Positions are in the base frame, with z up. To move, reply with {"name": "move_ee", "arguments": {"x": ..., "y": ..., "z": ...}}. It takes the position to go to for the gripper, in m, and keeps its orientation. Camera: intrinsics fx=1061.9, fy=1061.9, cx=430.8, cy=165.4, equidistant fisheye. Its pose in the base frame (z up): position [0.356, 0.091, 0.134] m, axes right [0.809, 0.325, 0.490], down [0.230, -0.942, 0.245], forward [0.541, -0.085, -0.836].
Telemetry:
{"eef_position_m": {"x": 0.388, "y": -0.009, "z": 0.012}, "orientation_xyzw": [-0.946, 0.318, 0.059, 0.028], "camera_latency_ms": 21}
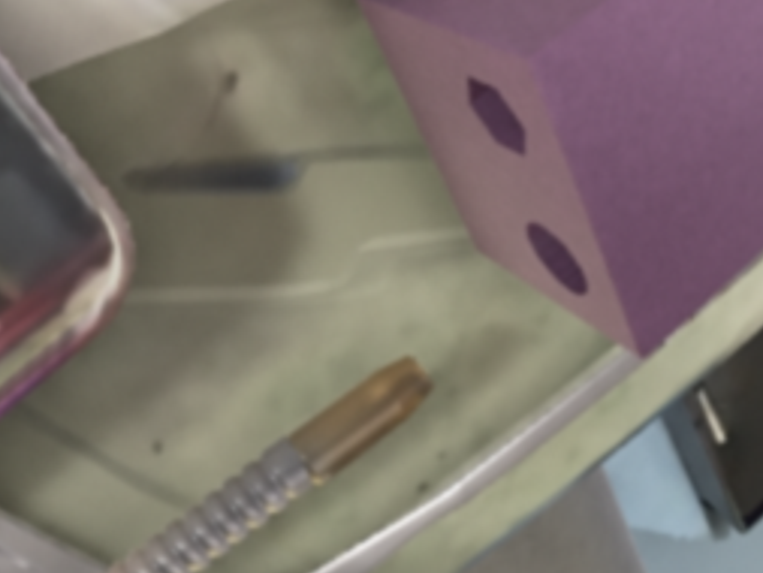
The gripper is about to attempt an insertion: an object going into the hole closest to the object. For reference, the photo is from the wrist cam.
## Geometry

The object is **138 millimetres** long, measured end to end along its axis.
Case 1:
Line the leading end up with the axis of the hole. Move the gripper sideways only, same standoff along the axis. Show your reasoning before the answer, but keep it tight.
Now at {"x": 0.388, "y": -0.009, "z": 0.012}
Move by {"x": -0.003, "y": 0.003, "z": 0.005}
x: 0.388 - 0.003 = 0.385
y: -0.009 + 0.003 = -0.006
z: 0.012 + 0.005 = 0.017
=> {"name": "move_ee", "arguments": {"x": 0.385, "y": -0.006, "z": 0.017}}
